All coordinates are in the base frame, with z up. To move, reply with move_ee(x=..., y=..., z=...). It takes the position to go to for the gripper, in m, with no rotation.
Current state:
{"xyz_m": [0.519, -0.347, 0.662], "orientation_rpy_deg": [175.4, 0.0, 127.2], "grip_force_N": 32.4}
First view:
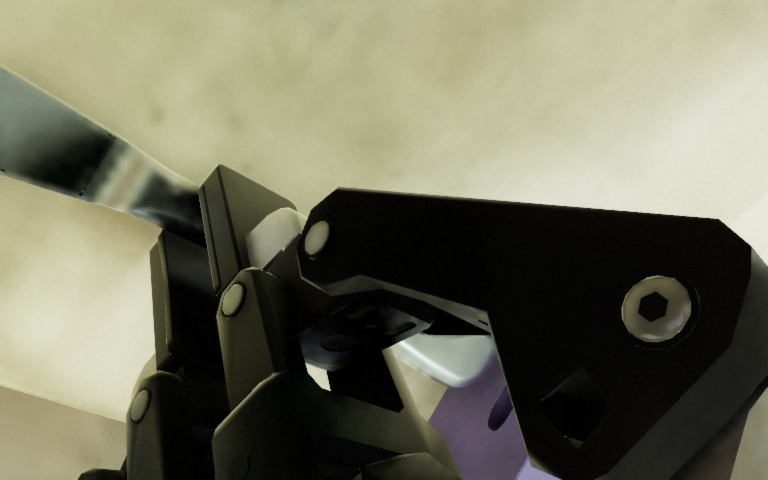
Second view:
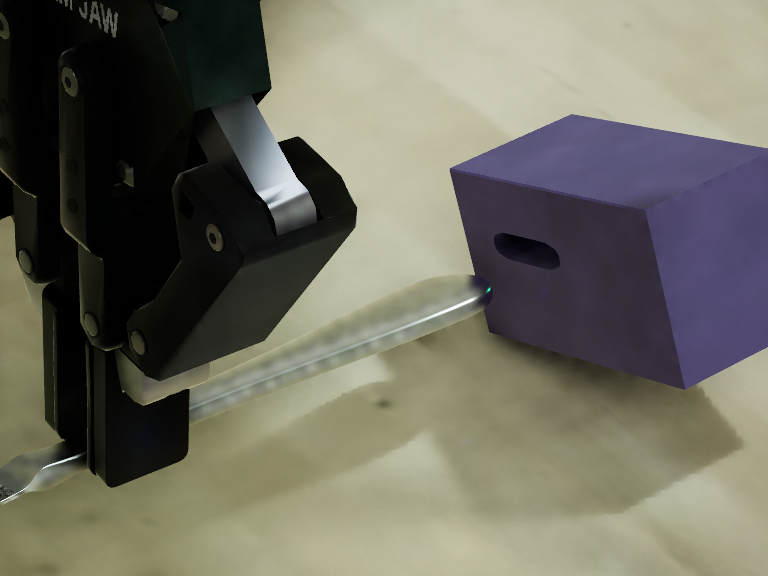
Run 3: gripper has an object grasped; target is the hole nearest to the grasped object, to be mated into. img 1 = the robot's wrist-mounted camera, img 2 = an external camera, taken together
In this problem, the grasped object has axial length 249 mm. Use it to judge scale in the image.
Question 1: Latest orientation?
[175.4, 0.0, 127.2]
